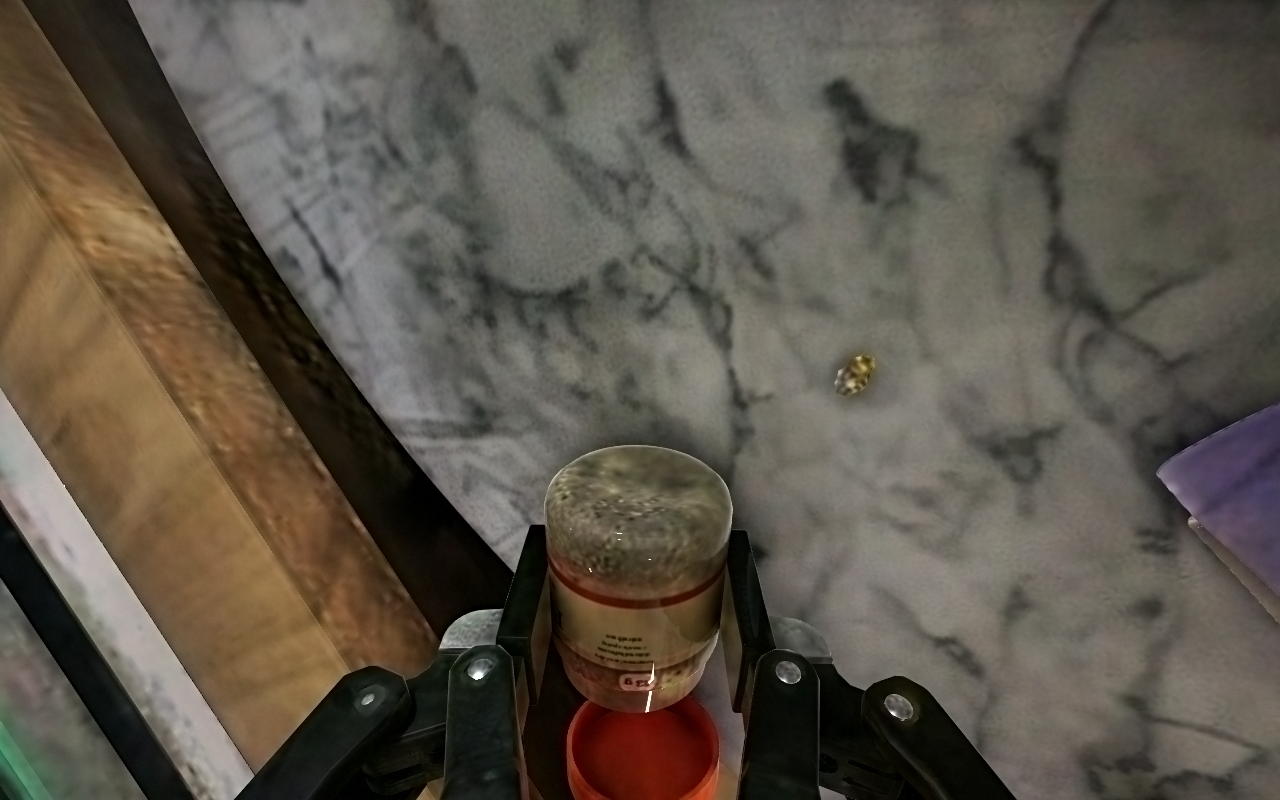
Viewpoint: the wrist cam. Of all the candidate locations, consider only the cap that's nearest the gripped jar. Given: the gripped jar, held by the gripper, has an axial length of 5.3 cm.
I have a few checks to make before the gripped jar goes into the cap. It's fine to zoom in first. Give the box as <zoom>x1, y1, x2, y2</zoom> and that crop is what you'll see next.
<zoom>280, 230, 850, 800</zoom>
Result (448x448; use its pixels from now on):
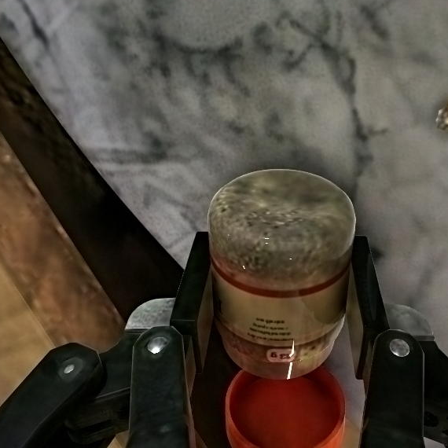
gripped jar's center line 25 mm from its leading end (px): [280, 271]
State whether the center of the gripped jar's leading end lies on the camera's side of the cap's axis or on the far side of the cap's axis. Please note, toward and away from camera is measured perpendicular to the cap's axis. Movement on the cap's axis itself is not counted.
far side
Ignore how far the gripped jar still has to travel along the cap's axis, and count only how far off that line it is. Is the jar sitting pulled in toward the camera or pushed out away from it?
Pushed out away from the camera, 3.1 mm.
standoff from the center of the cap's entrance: 27.5 mm
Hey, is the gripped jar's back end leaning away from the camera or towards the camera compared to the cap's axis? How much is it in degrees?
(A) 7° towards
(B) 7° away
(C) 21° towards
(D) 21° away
A
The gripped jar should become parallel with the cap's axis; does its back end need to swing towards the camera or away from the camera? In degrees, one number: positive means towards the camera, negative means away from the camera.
-7
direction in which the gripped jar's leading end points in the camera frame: [-0.03, 0.92, 0.39]
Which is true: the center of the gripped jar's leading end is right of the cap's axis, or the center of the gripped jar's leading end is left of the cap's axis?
left
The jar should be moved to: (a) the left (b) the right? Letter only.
b
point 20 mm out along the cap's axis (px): [285, 352]
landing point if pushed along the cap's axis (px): [277, 391]
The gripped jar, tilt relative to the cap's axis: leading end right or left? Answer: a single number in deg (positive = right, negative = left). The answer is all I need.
-1
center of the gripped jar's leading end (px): [278, 328]
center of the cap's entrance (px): [285, 398]
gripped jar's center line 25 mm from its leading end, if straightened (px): [278, 265]
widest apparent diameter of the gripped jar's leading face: 113 px
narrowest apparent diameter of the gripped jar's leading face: 91 px
